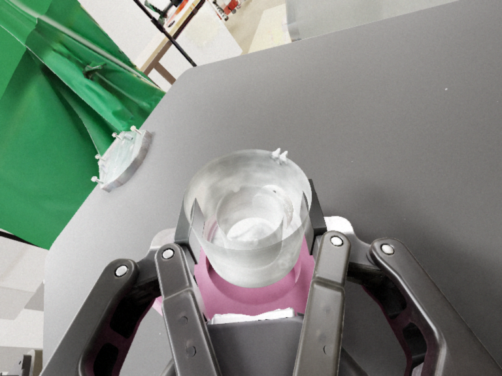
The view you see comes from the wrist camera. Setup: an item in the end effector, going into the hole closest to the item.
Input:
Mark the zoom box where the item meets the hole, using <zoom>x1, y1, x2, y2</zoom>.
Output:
<zoom>150, 160, 350, 360</zoom>
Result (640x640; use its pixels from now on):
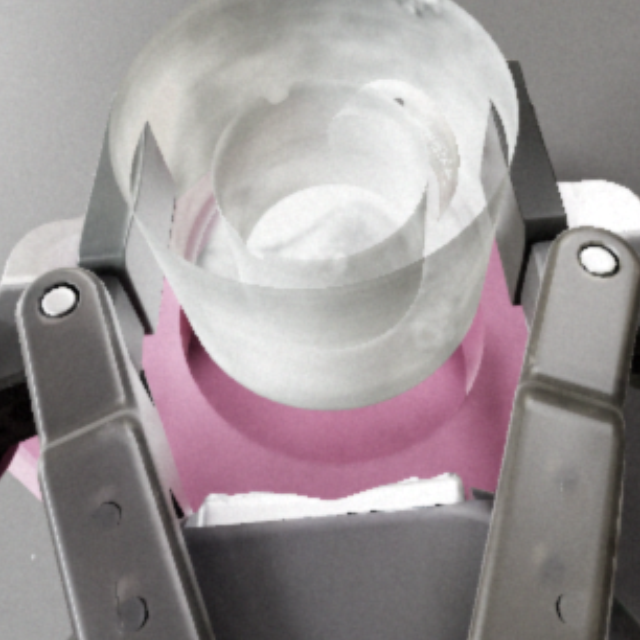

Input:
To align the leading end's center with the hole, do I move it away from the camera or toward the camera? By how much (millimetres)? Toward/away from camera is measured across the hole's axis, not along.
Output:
Toward, 6.1 mm

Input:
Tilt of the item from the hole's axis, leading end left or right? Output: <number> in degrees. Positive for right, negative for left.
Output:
+6.4

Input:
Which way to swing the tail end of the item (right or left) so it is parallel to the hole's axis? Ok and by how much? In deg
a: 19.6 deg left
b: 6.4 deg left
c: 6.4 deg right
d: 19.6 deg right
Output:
c

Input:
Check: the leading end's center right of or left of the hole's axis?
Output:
Left

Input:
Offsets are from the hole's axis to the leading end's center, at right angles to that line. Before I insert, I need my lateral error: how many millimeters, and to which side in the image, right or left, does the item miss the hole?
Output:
1.1 mm, left

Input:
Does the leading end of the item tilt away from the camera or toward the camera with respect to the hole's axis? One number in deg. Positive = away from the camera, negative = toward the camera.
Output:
+7.3

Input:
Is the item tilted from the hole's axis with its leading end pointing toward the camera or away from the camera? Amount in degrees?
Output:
Away, 7.3 deg
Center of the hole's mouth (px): (332,307)
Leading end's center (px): (332,260)
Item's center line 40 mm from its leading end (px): (316,138)
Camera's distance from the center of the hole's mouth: 15.8 cm
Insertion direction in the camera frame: [-0.05, 0.72, 0.69]
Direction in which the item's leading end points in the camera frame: [0.07, 0.64, 0.76]
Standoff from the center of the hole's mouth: 6.7 mm
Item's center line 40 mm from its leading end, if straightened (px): (347,116)
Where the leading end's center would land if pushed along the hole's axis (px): (330,280)
